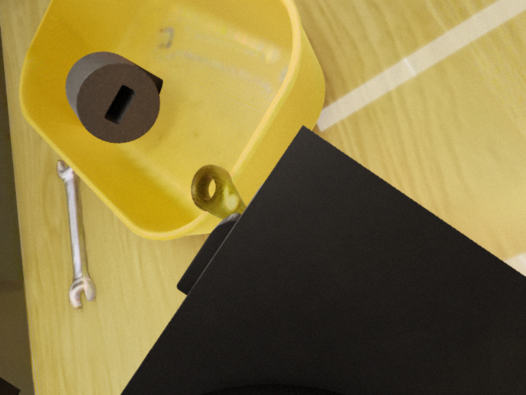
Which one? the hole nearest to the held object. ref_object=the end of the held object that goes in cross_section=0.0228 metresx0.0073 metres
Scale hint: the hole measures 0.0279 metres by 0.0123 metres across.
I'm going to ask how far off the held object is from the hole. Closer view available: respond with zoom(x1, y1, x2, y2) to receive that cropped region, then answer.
zoom(50, 20, 260, 230)
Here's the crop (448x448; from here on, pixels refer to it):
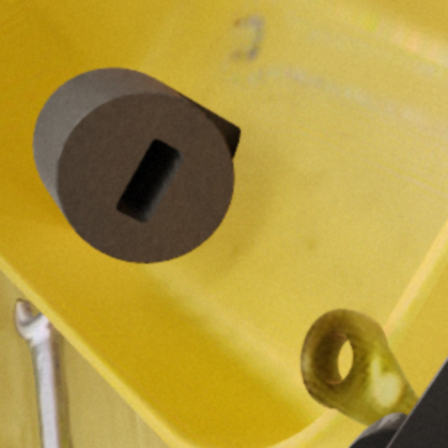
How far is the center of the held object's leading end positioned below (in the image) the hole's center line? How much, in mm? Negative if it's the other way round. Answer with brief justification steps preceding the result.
Leading end at (317, 332), hole at (150, 182)
Gap along the axis ≈ 123.1 mm
Pushed straight in, it lands at (158, 176)
Its miss has a component of 4.3 px toward the top of the picture
Scale that way ≈ 2.9 px/mm
Offset = 4.3 / 2.9 = 1.5 mm
So: -1.5
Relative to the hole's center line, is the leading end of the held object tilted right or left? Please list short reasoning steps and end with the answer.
Leading end at (317, 332)
20 mm back along its center line: (366, 381)
If it were straight, that would be at (357, 372)
The difference has a component of 9.8 px right
At about 4.24 px/mm, that's 9.8 / 4.24 = 2.3 mm
Its back end leans asin(2.3 / 20) = 7° that way, so its leading end points left
So: left
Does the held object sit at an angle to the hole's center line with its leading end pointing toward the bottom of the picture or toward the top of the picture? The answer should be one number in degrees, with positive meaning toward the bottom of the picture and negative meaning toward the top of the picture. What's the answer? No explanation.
-10
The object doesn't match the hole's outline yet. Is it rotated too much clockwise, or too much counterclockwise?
It's rotated too much counterclockwise.
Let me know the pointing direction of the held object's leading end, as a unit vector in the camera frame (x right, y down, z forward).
[-0.64, -0.57, 0.52]
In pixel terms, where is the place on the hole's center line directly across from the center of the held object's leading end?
(305, 341)
